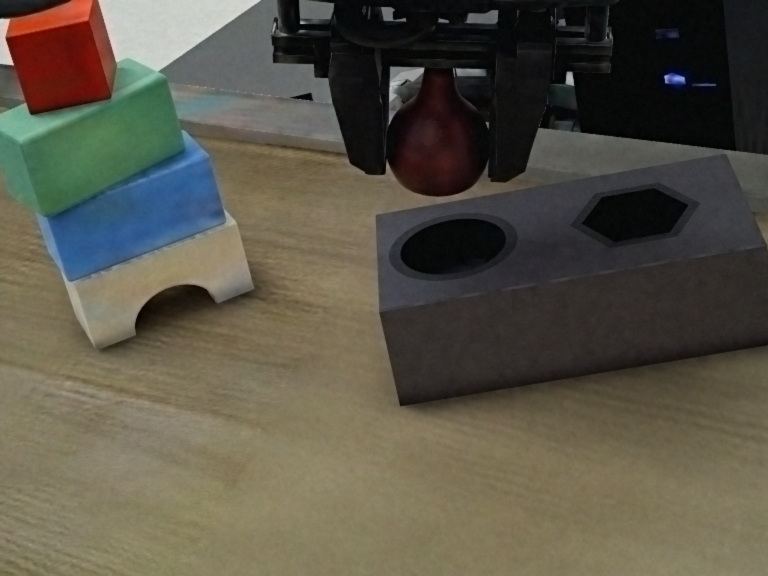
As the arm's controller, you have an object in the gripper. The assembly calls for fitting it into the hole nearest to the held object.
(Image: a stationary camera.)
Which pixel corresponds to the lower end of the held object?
(437, 169)
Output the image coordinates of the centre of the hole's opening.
(452, 245)
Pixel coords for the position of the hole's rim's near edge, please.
(458, 272)
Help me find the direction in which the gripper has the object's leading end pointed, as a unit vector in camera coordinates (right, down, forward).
[0.01, 0.75, 0.66]
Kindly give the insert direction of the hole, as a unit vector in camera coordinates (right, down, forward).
[0.18, 0.84, 0.51]
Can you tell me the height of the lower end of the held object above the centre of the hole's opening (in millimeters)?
30 mm
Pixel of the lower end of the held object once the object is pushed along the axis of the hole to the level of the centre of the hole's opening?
(453, 250)
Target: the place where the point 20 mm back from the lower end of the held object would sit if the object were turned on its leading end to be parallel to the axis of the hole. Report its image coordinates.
(426, 111)
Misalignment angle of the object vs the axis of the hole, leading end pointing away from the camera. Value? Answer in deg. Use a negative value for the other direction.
11
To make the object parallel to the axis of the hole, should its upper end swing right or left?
left
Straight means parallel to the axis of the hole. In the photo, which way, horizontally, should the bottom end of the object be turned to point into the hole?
Right
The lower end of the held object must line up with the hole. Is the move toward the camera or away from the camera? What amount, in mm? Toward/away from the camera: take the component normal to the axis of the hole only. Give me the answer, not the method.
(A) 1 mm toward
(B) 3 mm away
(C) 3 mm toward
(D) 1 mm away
B
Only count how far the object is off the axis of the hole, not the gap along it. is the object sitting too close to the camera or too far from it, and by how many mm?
too close to the camera, 3 mm
